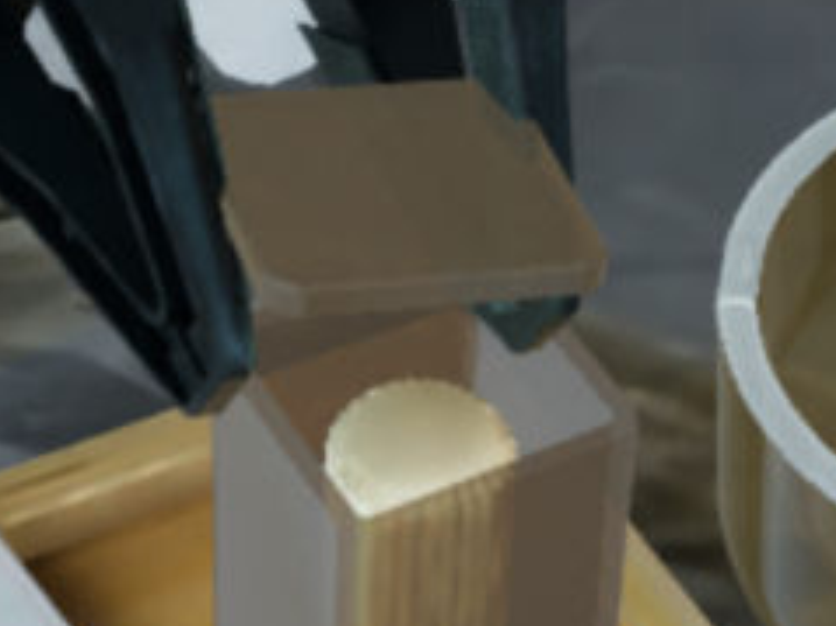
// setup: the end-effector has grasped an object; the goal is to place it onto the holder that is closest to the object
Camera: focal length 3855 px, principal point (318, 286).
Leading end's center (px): (392, 205)
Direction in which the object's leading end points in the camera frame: [-0.10, 0.81, 0.57]
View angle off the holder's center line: 45.1 deg
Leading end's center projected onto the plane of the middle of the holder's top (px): (387, 388)

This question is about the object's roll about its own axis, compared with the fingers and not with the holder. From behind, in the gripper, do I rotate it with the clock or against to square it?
against

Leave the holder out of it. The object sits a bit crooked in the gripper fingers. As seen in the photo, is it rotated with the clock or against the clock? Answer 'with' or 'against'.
with

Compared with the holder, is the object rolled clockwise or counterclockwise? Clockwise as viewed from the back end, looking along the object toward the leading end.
Clockwise

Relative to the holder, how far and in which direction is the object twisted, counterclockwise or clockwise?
It's twisted 12.6° clockwise.

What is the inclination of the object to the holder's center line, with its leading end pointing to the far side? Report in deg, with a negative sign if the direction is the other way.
-8.7

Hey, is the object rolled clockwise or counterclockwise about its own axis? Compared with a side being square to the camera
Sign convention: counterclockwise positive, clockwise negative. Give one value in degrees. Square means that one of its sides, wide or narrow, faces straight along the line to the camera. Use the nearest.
21.2

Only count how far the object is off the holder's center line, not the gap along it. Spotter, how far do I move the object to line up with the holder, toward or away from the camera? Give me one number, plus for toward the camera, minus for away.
-1.9 mm

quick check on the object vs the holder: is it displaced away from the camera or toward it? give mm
toward the camera, 1.9 mm

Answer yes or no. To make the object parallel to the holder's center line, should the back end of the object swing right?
No
